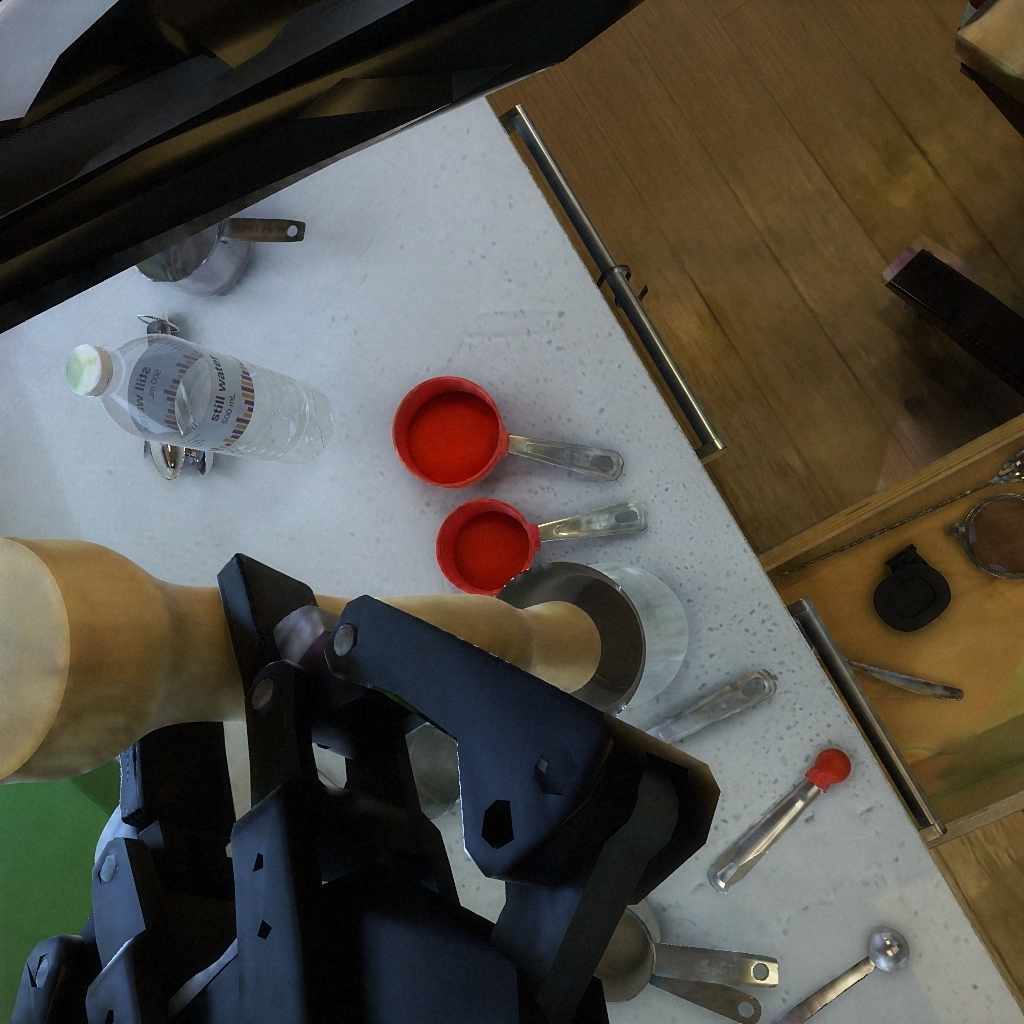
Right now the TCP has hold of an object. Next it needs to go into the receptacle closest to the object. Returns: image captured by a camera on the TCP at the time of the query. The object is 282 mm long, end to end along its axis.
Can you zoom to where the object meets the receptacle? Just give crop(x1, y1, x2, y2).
crop(400, 470, 700, 770)
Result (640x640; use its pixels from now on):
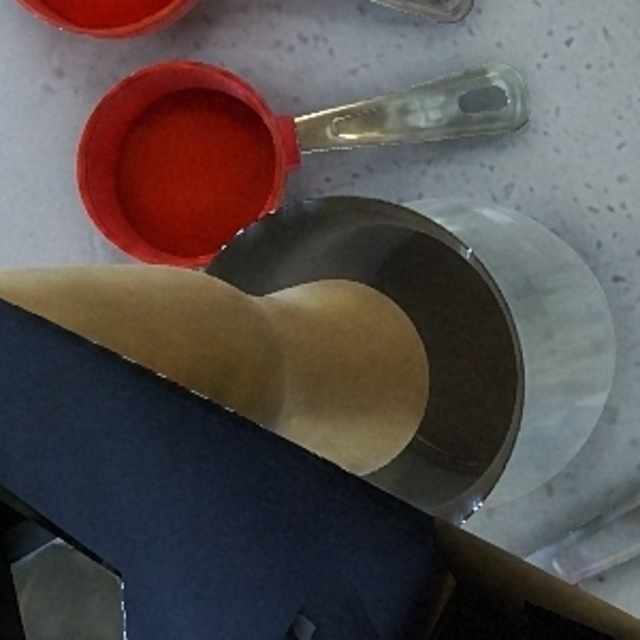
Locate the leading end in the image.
[336, 378]
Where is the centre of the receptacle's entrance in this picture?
[344, 377]
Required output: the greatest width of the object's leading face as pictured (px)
196 px
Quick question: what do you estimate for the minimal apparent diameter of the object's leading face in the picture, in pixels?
183 px
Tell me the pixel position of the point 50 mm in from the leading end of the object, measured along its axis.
[253, 380]
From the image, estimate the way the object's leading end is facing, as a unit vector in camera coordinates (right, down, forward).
[0.37, 0.14, 0.92]
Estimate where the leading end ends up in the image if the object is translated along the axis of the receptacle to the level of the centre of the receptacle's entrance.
[343, 376]
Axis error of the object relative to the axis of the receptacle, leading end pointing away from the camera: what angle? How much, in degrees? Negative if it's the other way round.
-2
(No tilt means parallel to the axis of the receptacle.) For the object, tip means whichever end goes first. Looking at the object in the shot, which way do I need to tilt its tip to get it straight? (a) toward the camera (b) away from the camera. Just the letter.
b
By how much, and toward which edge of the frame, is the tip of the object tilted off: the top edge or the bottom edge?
4° toward the bottom edge
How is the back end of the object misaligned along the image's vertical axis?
Tilted up
